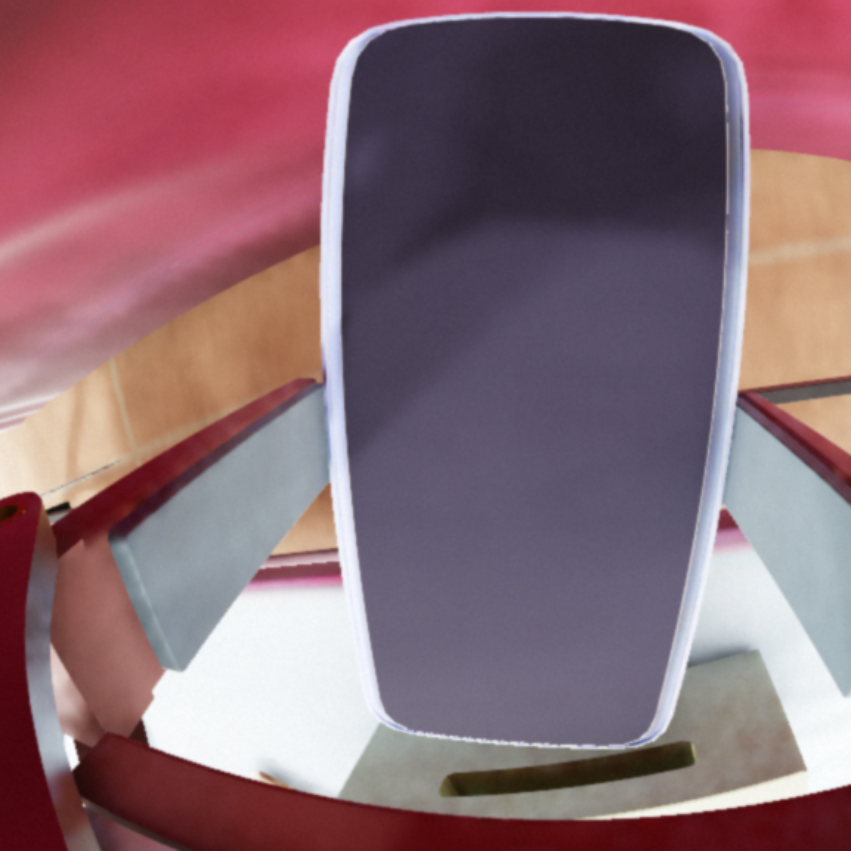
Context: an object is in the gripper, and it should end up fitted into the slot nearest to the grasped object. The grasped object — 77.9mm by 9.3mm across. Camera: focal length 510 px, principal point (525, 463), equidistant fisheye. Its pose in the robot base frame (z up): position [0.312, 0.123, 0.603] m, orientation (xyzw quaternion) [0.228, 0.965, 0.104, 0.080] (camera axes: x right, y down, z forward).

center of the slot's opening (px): (560, 775)
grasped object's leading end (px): (515, 736)
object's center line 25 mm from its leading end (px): (517, 666)
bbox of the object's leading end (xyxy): [390, 711, 641, 751]
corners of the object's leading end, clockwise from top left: (398, 711), (638, 728), (641, 751), (390, 733)
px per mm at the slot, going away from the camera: 2.3
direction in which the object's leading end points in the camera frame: [-0.03, 0.95, 0.31]

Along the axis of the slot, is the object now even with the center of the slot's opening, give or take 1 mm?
no
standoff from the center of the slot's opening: 25.4 mm
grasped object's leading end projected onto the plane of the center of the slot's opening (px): (544, 794)
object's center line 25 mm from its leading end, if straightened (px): (481, 663)

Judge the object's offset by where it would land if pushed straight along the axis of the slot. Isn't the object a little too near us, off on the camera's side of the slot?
Yes

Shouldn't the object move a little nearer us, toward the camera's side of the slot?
No

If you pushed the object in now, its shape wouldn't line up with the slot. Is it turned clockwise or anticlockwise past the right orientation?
It's turned anticlockwise past it.

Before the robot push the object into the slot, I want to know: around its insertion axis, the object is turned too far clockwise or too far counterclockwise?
Too far counterclockwise

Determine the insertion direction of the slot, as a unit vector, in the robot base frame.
[0.15, 0.99, 0.00]

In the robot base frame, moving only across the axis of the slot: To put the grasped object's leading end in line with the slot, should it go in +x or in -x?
-x

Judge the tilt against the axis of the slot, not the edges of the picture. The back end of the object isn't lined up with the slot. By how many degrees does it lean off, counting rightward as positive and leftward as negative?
+17°

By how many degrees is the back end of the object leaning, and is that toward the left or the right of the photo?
17°, toward the right.

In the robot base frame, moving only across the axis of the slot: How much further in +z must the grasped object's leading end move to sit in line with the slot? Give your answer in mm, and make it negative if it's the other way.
-6.8

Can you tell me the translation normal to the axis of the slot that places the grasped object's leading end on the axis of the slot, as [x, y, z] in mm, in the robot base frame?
[-4.3, 0.7, -6.8]

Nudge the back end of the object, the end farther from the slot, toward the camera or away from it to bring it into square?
Away from it

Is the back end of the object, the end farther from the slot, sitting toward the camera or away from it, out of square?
Toward the camera
